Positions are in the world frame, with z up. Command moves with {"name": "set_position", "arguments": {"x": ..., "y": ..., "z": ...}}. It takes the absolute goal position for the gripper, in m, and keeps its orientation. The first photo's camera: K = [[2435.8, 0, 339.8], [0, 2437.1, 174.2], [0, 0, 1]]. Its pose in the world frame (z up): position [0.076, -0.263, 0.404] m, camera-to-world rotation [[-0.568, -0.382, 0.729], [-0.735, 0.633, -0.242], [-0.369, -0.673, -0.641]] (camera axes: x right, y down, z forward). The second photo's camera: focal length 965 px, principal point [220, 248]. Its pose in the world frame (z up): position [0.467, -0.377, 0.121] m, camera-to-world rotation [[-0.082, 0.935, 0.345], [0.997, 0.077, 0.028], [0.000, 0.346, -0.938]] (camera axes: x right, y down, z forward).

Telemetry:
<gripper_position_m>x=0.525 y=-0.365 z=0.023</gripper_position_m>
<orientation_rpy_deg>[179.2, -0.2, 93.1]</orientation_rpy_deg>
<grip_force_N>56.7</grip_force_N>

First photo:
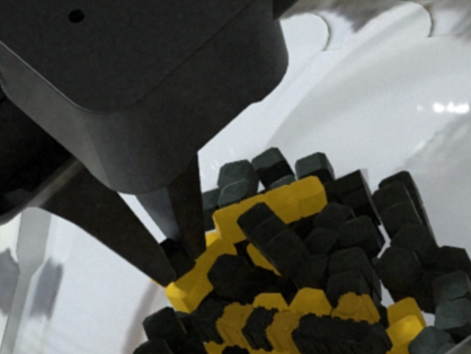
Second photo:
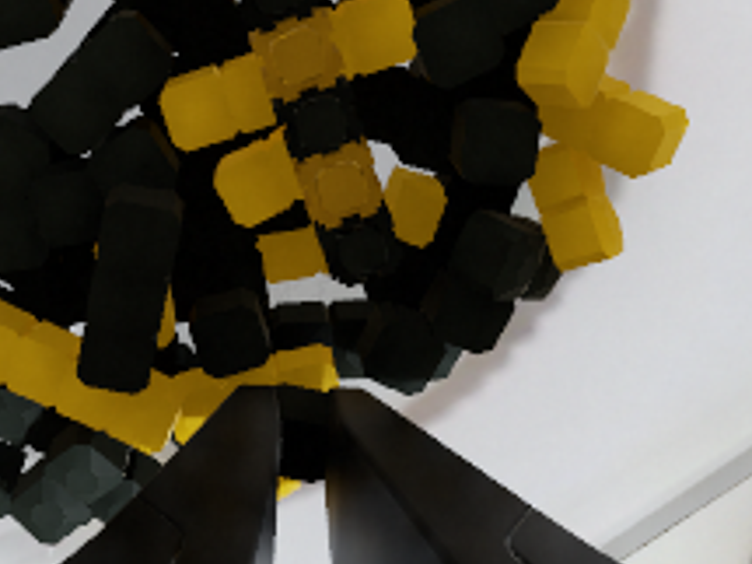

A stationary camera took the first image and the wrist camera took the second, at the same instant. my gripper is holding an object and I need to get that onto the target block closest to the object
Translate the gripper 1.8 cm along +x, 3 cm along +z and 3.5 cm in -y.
{"name": "set_position", "arguments": {"x": 0.543, "y": -0.400, "z": 0.053}}

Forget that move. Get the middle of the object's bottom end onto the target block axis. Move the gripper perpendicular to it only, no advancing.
{"name": "set_position", "arguments": {"x": 0.526, "y": -0.370, "z": 0.023}}
